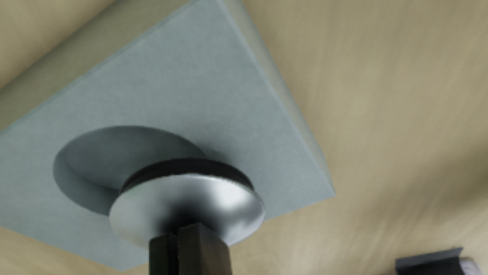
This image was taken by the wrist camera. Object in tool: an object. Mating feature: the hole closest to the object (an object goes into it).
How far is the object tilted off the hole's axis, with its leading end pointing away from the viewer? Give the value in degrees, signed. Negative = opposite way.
1
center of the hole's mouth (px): (136, 181)
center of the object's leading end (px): (187, 200)
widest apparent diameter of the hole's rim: 161 px
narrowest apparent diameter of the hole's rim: 93 px
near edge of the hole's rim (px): (129, 125)
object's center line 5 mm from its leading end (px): (188, 213)
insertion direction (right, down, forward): [-0.10, -0.88, 0.47]
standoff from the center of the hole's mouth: 9.5 mm
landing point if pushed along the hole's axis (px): (186, 178)
